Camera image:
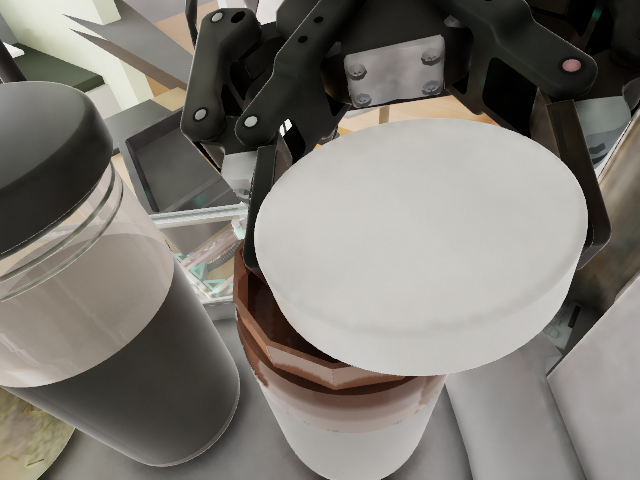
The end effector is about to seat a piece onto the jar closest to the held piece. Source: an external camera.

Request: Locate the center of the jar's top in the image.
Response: [344, 257]
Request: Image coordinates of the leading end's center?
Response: [405, 241]
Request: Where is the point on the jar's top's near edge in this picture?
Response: [332, 367]
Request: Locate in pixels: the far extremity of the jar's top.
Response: [353, 184]
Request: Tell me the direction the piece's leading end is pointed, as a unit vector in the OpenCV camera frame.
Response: [0.23, 0.70, 0.68]
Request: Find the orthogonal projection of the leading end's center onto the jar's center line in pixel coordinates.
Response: [344, 235]
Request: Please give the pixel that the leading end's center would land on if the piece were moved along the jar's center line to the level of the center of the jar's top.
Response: [402, 263]
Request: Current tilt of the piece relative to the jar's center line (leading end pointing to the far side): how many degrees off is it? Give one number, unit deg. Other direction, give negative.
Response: -2
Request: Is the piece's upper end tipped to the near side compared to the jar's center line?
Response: No
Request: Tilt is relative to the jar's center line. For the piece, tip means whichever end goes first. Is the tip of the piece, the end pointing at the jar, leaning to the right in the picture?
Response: Yes
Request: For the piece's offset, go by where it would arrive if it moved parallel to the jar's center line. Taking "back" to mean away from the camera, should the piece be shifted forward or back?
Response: back
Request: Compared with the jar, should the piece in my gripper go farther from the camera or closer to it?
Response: It should go farther from the camera.
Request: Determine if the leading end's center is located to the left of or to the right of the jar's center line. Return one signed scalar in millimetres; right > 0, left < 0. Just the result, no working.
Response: +16
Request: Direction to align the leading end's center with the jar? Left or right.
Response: Left
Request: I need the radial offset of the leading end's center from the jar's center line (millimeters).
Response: 17 mm
